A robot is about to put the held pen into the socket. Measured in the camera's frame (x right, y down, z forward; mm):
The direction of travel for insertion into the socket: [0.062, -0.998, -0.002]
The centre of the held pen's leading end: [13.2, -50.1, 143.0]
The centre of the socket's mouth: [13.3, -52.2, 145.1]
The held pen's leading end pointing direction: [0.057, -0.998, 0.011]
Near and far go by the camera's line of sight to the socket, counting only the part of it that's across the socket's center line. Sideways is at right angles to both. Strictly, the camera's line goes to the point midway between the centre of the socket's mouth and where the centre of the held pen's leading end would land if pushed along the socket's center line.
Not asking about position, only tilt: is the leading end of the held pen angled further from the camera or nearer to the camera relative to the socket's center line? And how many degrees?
Further, 0.7°

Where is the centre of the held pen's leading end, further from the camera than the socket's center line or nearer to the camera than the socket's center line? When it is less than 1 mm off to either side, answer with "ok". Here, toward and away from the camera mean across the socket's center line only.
Nearer

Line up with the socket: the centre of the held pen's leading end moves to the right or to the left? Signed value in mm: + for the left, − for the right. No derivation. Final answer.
0.2
